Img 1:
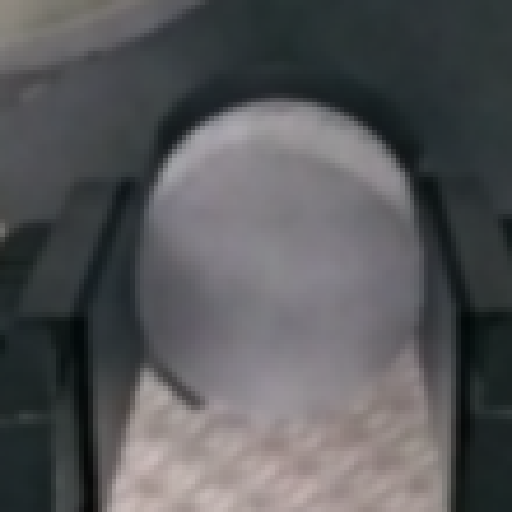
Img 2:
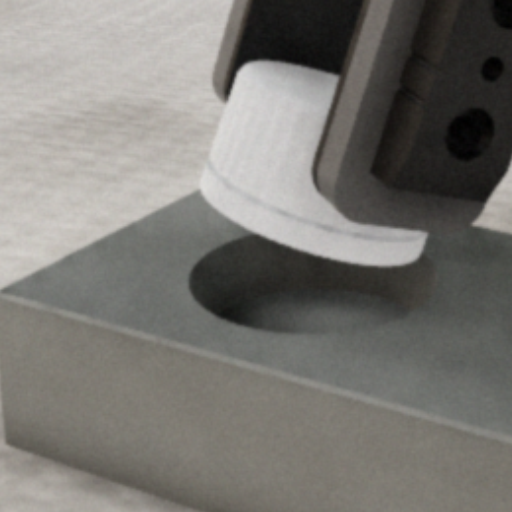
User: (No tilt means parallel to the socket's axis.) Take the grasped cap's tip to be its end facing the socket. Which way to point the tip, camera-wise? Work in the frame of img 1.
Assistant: Toward the camera.
